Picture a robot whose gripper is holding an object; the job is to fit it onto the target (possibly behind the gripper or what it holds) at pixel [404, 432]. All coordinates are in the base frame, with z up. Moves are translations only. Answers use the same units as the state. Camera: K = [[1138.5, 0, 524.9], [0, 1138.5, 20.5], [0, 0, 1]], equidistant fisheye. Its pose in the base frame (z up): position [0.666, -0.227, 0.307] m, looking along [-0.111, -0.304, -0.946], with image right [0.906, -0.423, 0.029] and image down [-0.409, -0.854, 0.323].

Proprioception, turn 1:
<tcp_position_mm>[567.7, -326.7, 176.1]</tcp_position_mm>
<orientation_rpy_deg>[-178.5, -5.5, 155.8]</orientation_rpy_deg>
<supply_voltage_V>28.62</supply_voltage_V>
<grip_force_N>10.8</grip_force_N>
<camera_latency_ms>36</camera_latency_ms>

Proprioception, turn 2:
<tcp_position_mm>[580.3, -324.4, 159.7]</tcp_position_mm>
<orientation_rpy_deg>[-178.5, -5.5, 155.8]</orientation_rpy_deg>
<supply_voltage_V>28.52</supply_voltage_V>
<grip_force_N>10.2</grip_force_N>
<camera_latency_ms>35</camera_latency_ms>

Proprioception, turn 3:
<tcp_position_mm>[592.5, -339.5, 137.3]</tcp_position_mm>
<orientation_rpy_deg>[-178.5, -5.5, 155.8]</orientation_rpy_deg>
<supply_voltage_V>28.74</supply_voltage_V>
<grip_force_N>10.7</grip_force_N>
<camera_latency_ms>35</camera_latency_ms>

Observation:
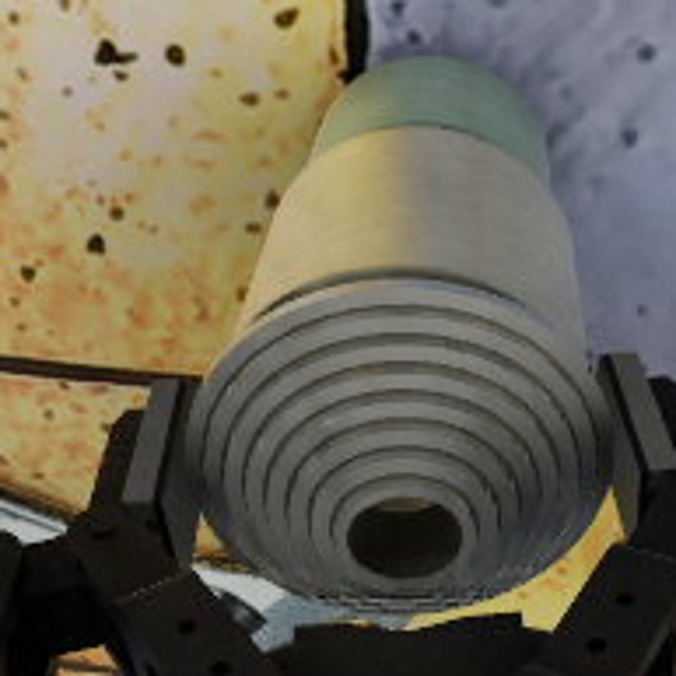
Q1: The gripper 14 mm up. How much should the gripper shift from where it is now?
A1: [0.0, 0.0, 14.0]
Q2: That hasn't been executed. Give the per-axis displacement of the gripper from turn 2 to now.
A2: [12.2, -15.1, -22.4]
